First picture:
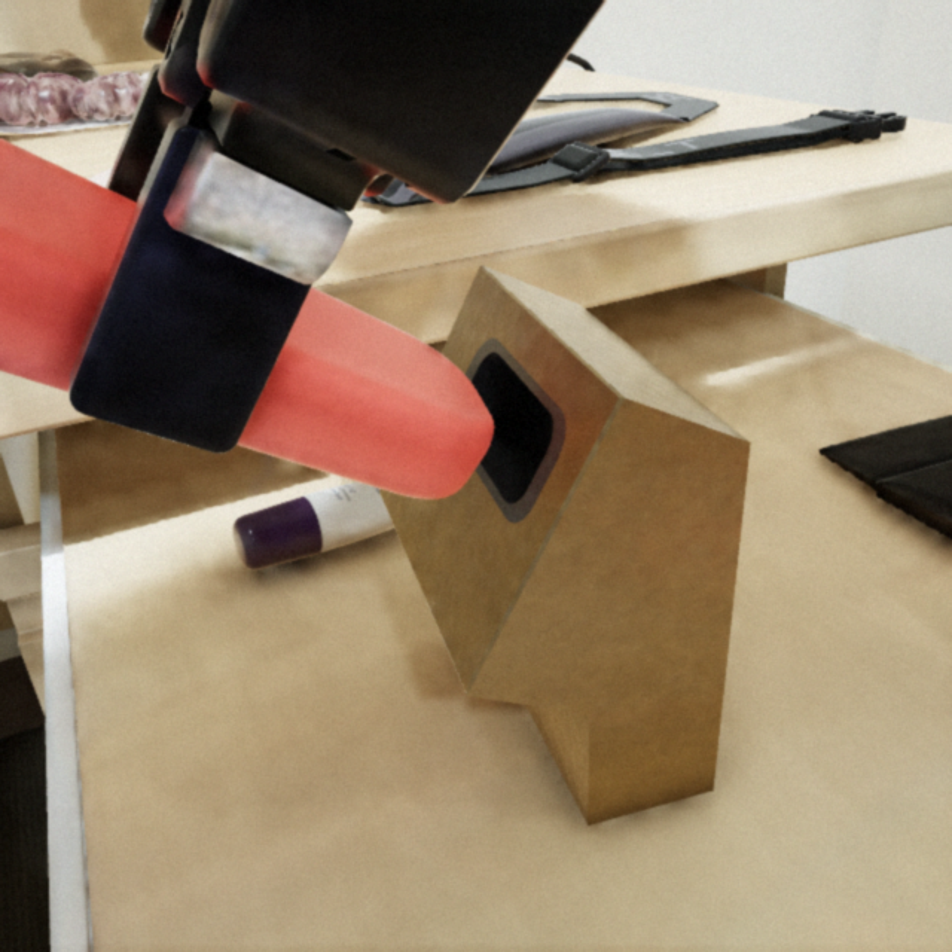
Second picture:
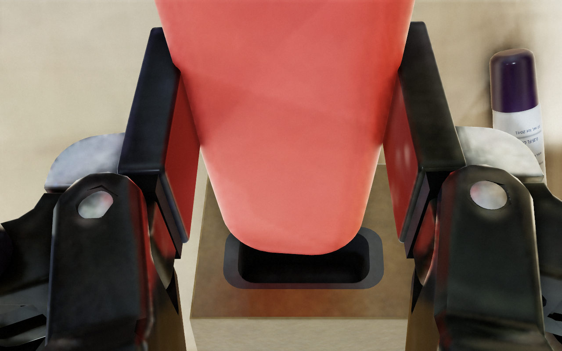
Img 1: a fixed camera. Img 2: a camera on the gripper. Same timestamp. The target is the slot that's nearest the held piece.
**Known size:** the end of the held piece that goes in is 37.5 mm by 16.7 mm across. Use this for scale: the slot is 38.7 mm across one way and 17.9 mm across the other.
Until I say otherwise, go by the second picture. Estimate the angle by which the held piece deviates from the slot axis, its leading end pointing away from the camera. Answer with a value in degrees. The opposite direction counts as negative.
6

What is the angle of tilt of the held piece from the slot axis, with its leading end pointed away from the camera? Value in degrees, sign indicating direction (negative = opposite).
6

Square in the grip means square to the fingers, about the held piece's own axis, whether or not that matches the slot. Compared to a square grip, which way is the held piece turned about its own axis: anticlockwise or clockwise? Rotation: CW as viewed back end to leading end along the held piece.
clockwise

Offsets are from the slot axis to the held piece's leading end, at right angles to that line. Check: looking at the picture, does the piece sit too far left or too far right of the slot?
Too far left

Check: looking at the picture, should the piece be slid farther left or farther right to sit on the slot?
Farther right

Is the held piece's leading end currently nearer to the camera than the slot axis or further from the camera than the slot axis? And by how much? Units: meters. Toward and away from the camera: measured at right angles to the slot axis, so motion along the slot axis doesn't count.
0.003 m further

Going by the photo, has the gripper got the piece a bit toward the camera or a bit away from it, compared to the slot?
A bit away from the camera, 3 mm.

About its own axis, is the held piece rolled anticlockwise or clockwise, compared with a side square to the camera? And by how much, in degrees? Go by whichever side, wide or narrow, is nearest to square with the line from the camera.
7° clockwise

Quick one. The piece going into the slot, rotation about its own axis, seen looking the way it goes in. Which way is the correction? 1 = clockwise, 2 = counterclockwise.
2

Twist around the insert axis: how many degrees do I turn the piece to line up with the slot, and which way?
6°, counterclockwise

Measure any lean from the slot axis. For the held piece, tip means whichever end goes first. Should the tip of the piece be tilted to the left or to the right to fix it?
The tip should be tilted to the left.

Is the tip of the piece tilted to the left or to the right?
The tip is tilted to the right.

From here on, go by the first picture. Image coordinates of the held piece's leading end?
[467, 434]

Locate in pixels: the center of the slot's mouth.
[500, 422]

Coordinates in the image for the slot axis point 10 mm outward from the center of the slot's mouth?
[453, 407]

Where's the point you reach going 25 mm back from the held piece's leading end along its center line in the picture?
[346, 385]

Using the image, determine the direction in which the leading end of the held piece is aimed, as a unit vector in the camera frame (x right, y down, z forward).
[0.80, 0.30, 0.52]

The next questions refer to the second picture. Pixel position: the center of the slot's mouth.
[304, 256]

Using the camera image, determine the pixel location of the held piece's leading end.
[294, 234]

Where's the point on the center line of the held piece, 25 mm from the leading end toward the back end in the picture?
[292, 182]

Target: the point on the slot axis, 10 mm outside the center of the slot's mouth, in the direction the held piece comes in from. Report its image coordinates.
[306, 236]

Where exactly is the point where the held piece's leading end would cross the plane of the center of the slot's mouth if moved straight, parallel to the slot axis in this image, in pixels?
[293, 247]

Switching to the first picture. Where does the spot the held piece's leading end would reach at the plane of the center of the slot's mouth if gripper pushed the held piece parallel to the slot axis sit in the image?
[498, 443]

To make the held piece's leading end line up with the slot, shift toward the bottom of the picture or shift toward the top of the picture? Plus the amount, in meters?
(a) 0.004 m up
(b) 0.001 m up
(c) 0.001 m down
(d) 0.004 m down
a
